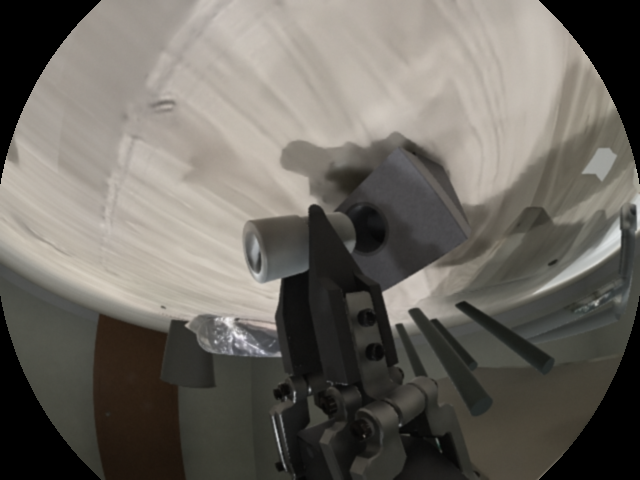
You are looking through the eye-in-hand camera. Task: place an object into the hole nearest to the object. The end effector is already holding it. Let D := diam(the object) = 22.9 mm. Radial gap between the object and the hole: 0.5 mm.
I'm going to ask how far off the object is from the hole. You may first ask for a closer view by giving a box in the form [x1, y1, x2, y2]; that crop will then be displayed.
[230, 80, 440, 290]
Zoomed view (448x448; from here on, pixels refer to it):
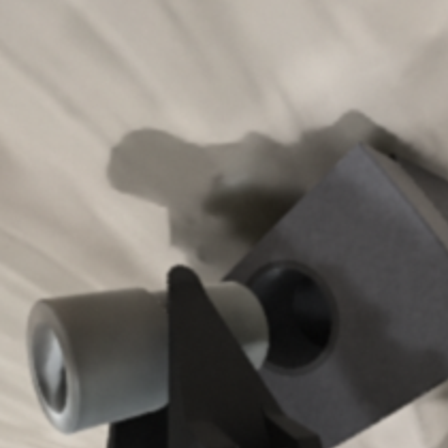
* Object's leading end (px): x=234, y=329
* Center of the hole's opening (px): x=285, y=319
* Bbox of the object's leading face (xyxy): [204, 281, 269, 376]
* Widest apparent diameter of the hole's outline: 101 px
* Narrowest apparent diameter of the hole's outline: 86 px
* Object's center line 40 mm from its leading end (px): x=57, y=366
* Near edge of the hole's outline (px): x=330, y=307
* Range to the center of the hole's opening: 11.3 cm
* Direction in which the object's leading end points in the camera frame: [0.79, -0.16, 0.59]
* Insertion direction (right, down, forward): [0.66, -0.17, 0.74]

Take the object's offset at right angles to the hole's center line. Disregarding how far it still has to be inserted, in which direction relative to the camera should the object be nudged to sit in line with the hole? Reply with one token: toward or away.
toward

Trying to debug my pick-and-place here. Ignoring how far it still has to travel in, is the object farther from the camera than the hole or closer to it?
Farther

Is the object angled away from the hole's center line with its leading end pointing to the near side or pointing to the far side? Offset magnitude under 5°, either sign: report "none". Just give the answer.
Near side
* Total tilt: 11°
